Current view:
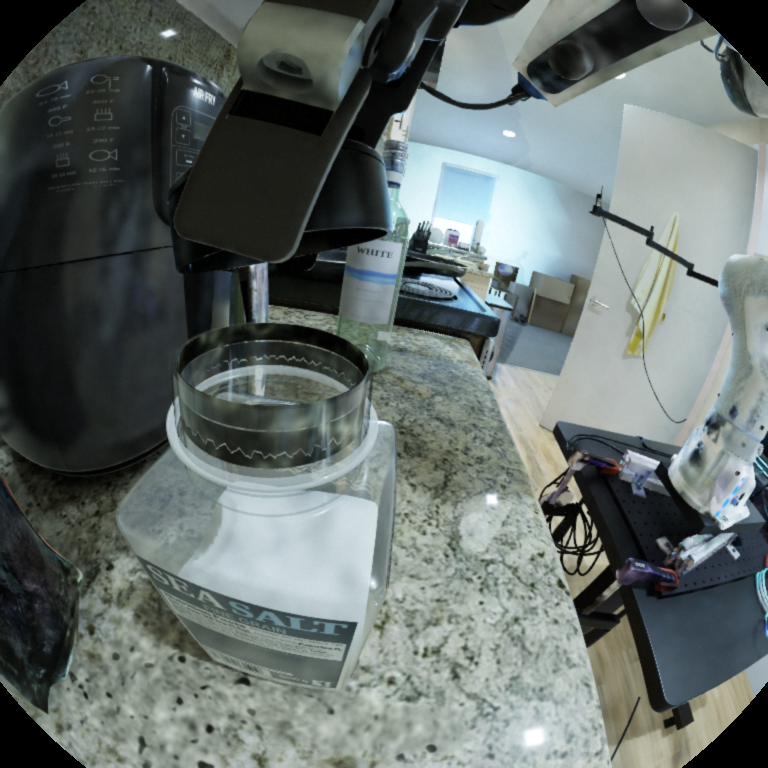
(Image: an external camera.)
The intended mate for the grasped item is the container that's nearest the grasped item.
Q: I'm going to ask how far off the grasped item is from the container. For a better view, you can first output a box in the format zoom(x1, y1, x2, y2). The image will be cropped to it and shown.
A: zoom(70, 60, 420, 410)
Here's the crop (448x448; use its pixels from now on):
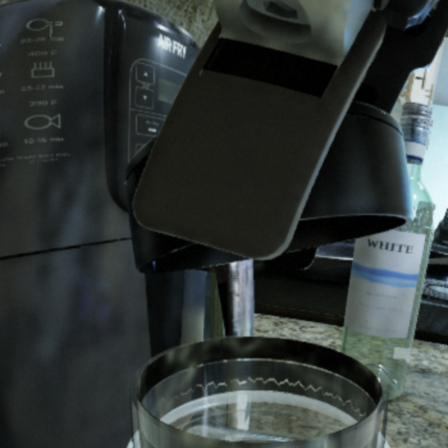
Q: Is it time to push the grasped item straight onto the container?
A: Not yet. Swing the grasped item's rear end 14° right and 13° closer to the camera, pivoting on its bottom. Move the grasped item 1 mm left and 13 mm closer to the camera. Then guide it straight on.
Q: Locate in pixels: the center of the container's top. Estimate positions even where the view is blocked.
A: [259, 376]
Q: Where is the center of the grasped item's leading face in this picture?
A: [275, 243]
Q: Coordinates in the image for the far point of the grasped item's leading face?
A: [279, 254]
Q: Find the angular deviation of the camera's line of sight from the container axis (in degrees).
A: 66
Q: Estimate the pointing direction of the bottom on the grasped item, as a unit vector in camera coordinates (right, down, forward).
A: [0.13, 0.94, 0.33]
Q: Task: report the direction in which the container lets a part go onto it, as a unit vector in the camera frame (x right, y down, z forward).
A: [-0.17, 0.88, 0.45]
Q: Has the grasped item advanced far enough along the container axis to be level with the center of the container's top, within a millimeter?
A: no
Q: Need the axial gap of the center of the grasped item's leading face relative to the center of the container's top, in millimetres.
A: 23
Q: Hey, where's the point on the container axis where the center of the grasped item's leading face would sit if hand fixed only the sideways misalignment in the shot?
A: [267, 251]
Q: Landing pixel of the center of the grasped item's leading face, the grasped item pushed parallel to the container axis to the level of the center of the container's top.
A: [266, 352]
